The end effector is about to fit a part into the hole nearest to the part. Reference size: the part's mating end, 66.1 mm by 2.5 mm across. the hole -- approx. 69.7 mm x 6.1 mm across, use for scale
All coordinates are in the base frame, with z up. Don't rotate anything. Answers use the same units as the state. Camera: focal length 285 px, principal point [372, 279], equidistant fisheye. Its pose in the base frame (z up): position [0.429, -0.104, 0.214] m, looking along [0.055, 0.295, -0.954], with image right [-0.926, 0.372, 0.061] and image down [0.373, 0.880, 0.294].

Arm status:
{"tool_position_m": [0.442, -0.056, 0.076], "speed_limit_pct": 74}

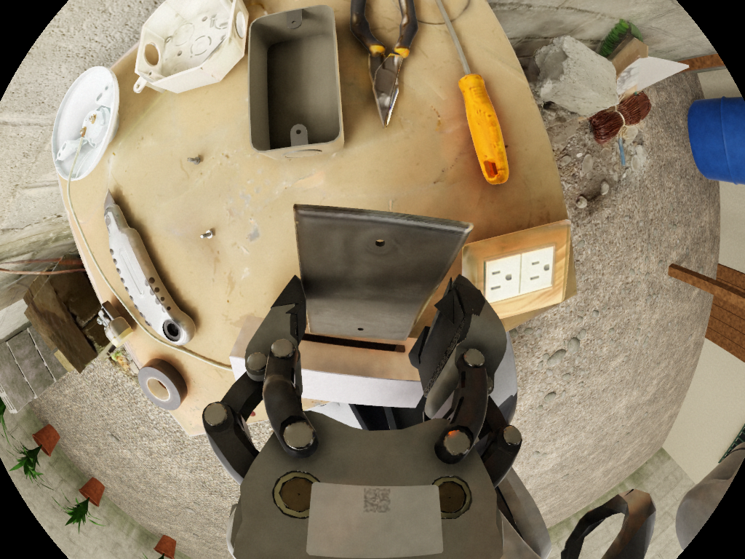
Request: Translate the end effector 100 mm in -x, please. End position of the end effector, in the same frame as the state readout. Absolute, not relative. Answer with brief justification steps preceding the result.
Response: Now at [0.442, -0.056, 0.076]
Move by [-0.100, 0.000, 0.000]
x: 0.442 - 0.100 = 0.342
y: -0.056 + 0.000 = -0.056
z: 0.076 + 0.000 = 0.076
=> [0.342, -0.056, 0.076]
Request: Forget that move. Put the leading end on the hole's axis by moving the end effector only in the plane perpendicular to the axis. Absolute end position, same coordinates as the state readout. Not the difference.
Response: [0.447, -0.059, 0.075]
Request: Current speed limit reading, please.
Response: 74%
